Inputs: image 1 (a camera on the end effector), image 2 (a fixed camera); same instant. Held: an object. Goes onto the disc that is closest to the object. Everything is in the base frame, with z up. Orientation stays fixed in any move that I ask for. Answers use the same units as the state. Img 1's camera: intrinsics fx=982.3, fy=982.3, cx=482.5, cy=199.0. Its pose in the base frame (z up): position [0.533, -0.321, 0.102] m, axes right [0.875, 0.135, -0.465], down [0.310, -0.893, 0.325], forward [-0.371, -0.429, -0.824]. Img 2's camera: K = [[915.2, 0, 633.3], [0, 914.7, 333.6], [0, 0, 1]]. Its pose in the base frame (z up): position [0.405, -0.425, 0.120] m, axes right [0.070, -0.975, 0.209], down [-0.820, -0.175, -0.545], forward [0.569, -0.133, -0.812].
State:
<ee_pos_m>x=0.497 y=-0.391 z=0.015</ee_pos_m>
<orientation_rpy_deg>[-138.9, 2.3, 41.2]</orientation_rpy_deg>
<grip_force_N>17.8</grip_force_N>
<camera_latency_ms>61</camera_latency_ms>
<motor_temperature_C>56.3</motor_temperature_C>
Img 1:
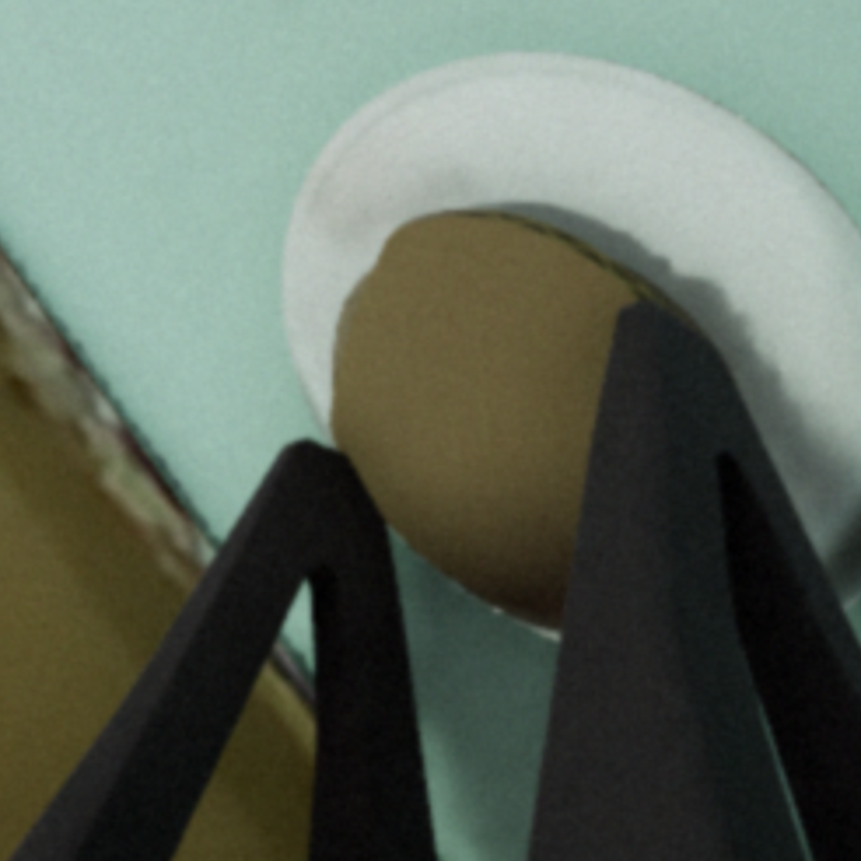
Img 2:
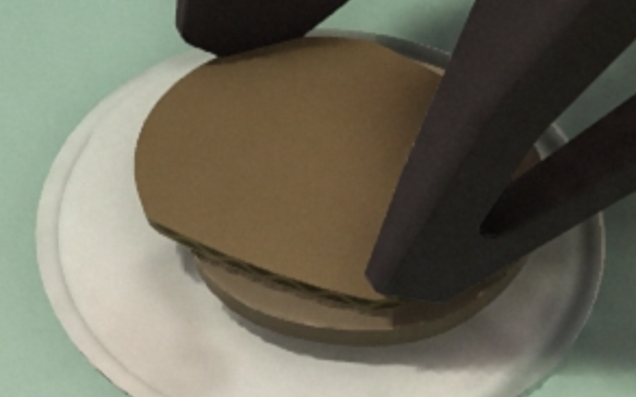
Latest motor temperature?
56.3 C
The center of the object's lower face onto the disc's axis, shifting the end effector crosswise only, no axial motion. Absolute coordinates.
x=0.498 y=-0.395 z=0.015
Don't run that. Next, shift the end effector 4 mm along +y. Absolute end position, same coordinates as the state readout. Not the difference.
x=0.497 y=-0.387 z=0.015
